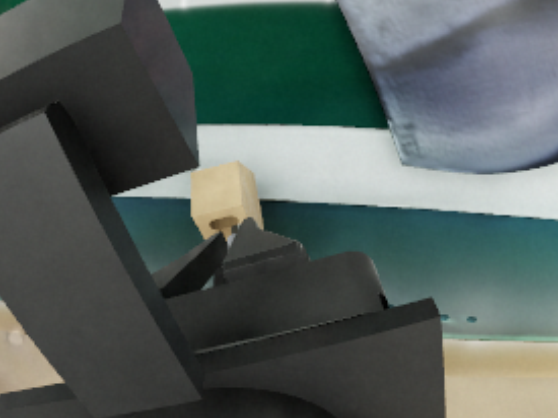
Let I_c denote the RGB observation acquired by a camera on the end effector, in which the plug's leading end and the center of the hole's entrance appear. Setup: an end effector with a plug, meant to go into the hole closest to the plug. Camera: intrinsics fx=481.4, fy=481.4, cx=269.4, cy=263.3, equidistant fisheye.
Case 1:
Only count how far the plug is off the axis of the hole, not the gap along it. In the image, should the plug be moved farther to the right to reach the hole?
No
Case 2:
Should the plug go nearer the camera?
No
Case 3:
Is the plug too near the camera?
Yes
